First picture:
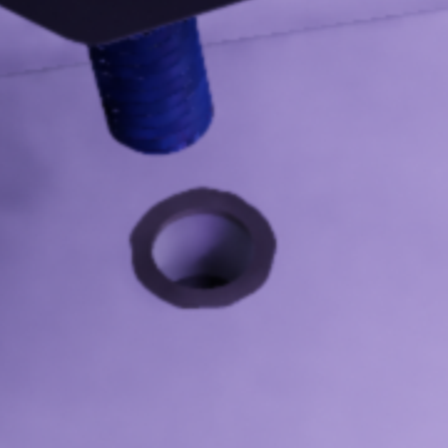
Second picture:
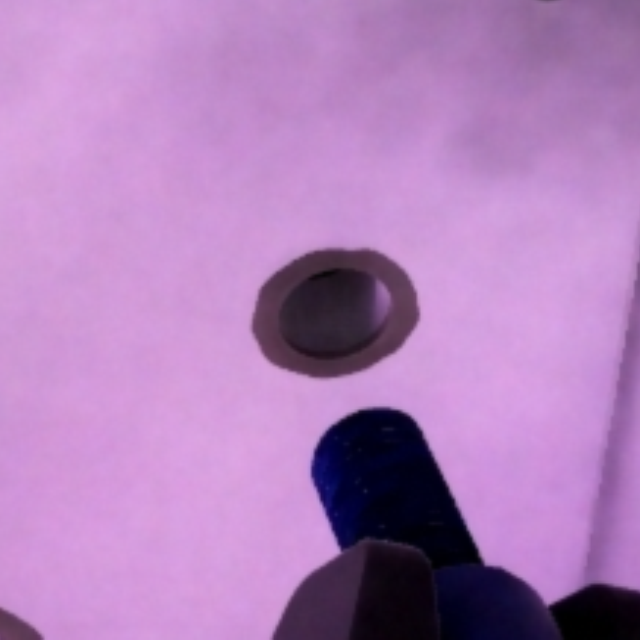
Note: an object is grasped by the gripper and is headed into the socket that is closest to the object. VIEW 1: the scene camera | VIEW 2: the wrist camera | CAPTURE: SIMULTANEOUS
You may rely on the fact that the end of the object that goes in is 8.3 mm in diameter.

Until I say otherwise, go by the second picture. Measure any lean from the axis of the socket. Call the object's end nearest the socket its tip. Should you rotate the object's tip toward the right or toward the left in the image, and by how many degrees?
Toward the right, 4°
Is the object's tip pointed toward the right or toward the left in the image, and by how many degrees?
Toward the left, 4°
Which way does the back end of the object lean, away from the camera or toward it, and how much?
Toward the camera, 7 degrees.
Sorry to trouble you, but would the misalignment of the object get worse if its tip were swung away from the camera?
Yes
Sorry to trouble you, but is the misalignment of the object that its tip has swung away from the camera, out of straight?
Yes
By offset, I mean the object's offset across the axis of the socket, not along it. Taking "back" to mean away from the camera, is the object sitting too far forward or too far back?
too far forward
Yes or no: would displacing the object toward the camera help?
No
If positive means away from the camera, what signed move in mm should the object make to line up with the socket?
+3.9 mm
